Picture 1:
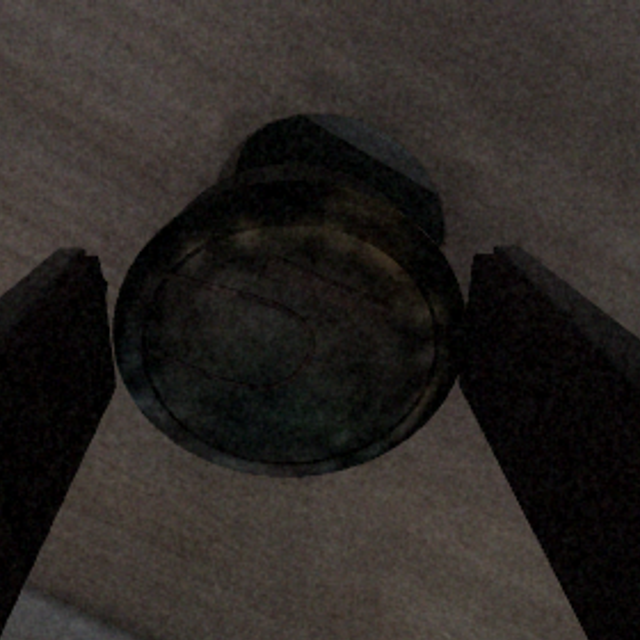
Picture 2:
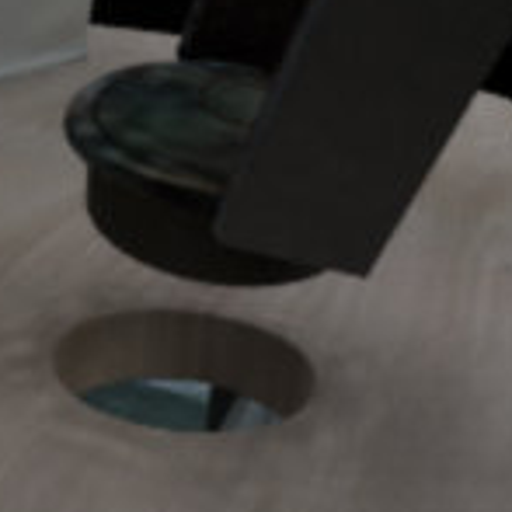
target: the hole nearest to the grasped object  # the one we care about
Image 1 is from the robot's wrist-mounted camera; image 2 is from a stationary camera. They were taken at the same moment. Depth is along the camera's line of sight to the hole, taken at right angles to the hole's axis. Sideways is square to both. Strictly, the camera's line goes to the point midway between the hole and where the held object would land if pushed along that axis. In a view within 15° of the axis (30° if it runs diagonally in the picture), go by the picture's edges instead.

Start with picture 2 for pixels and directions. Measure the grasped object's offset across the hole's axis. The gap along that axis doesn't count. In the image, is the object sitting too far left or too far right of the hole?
Right

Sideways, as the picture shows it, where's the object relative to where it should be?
Too far right

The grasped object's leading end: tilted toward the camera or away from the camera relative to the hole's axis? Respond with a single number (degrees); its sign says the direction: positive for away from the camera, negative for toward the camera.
15

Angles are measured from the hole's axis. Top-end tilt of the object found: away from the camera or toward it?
The top end is tilted 15° toward the camera.
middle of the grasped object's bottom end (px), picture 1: (290, 298)
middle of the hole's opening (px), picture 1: (323, 239)
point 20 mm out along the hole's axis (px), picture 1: (298, 291)
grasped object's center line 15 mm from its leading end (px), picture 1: (292, 355)
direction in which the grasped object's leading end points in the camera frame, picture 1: [-0.02, -0.64, 0.77]
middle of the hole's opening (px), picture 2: (184, 360)
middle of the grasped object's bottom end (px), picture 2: (221, 206)
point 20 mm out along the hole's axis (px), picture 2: (197, 249)
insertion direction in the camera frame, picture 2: [-0.16, 0.87, 0.47]
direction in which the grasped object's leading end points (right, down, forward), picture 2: [-0.21, 0.71, 0.67]
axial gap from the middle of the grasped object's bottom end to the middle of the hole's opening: 27.5 mm
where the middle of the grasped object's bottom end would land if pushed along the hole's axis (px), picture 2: (201, 362)
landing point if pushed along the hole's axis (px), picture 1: (326, 225)
